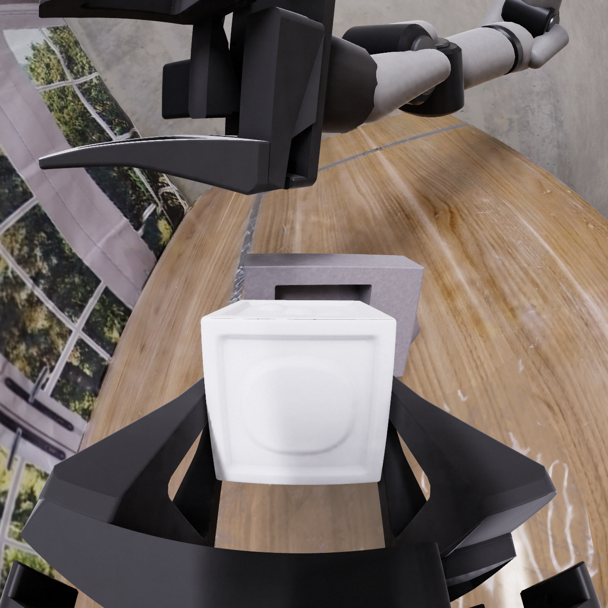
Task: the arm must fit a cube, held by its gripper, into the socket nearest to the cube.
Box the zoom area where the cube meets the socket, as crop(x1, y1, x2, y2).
crop(120, 120, 480, 480)
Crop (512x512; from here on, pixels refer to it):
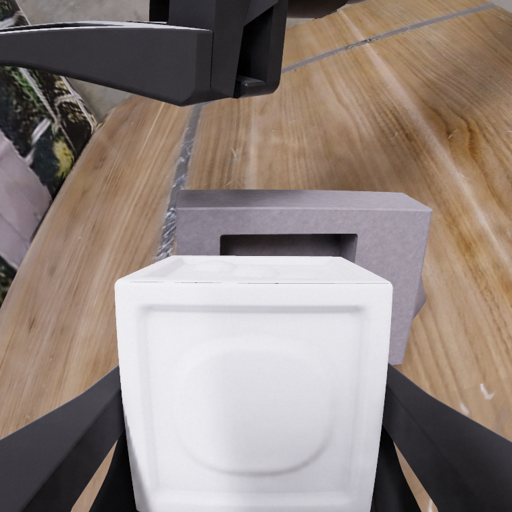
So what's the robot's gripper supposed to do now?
Swing the cube's tail end 2.7° right and 18.3° away from the camera, pivoting on its leading end. Move the cube 15.3 mm right and 10.6 mm away from the camera. Then guide it straight in.
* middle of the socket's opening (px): (287, 298)
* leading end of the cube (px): (255, 341)
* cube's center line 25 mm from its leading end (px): (254, 368)
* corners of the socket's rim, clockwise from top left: (219, 234), (358, 233), (342, 350), (220, 357)
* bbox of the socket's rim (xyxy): [219, 233, 358, 357]
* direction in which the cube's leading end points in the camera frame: [0.00, -0.10, 0.99]
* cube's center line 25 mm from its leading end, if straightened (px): (268, 391)
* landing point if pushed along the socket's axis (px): (242, 288)
